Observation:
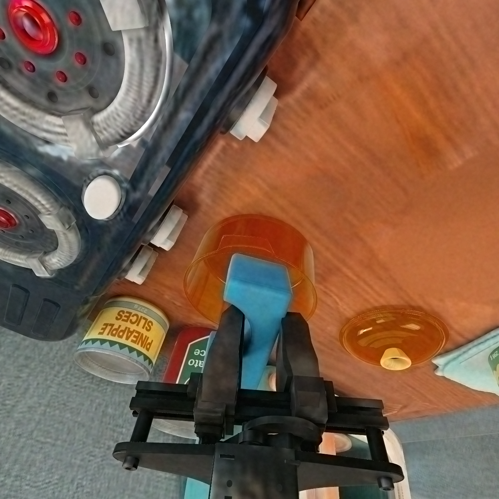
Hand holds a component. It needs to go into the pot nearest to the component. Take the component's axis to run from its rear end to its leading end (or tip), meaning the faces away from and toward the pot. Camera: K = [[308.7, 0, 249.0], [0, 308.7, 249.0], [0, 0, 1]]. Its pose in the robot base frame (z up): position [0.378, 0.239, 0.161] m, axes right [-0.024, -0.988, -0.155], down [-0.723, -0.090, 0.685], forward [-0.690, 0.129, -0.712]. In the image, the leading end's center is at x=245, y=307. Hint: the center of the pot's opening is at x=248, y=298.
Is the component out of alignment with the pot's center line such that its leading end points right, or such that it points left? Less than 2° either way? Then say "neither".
Left
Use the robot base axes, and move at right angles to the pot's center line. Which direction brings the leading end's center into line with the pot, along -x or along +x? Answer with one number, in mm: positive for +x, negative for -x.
-15
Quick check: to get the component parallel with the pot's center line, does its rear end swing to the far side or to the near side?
Far side
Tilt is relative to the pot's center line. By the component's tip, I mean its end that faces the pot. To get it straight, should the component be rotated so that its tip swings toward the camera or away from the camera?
Toward the camera
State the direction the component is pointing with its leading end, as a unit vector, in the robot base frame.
[-0.36, 0.14, -0.92]
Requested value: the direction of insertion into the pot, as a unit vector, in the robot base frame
[0.00, 0.00, -1.00]
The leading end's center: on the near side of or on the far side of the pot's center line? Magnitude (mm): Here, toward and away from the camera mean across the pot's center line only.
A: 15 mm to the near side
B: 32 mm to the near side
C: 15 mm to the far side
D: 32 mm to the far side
A
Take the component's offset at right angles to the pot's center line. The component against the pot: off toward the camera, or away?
toward the camera
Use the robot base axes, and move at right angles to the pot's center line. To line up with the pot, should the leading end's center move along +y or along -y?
+y
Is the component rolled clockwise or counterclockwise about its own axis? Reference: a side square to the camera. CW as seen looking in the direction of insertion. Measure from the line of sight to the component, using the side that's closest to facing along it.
Clockwise
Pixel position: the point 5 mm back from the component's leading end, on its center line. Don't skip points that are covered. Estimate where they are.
x=245, y=312
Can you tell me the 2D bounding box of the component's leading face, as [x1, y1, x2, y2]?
[207, 251, 288, 355]
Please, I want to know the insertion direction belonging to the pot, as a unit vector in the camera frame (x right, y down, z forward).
[0.15, -0.68, 0.71]
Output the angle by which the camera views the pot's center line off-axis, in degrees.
53.4
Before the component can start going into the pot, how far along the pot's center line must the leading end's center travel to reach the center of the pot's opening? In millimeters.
18 mm
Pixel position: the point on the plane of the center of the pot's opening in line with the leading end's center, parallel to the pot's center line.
x=250, y=283
